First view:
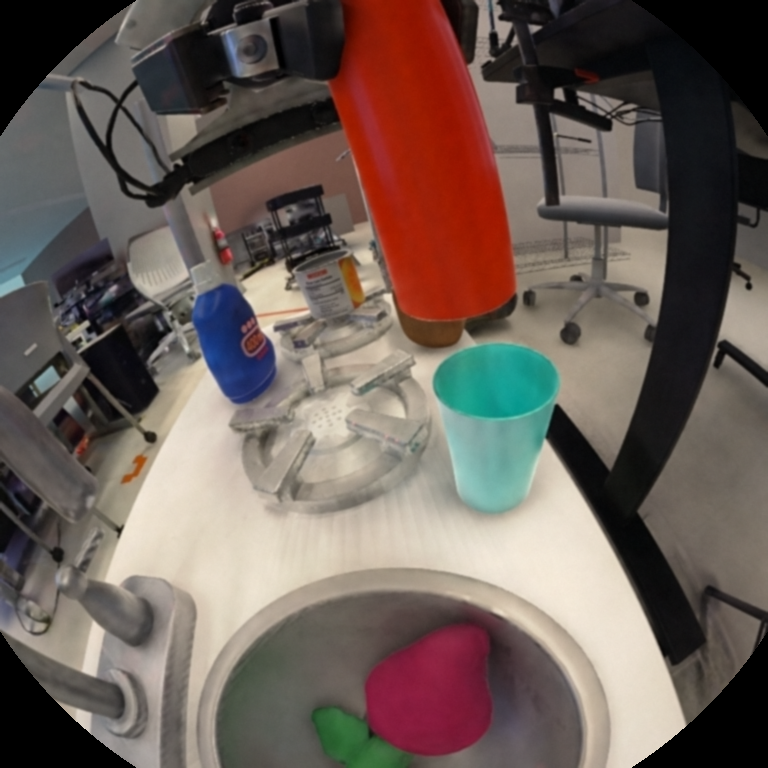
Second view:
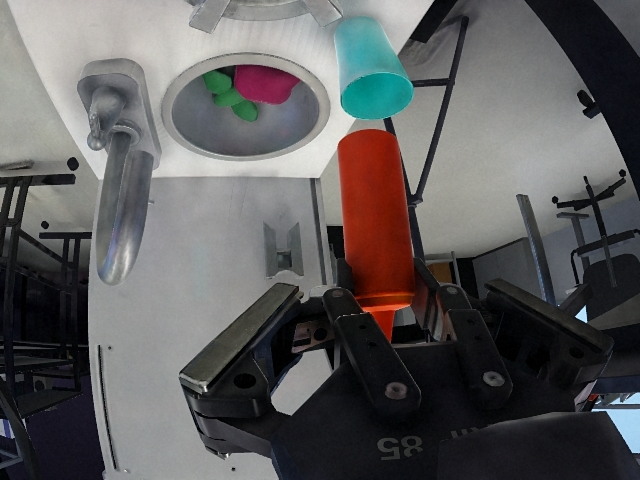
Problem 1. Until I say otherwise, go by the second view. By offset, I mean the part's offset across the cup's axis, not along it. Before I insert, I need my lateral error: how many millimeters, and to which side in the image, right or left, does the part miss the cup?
12.8 mm, left
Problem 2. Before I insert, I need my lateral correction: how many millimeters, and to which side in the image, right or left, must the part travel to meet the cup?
12.8 mm, right
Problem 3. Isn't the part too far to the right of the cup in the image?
No
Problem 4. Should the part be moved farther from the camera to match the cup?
Yes
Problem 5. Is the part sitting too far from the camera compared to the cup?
No
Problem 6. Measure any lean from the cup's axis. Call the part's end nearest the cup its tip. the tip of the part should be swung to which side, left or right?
left
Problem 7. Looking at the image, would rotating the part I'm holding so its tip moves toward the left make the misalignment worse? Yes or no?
No
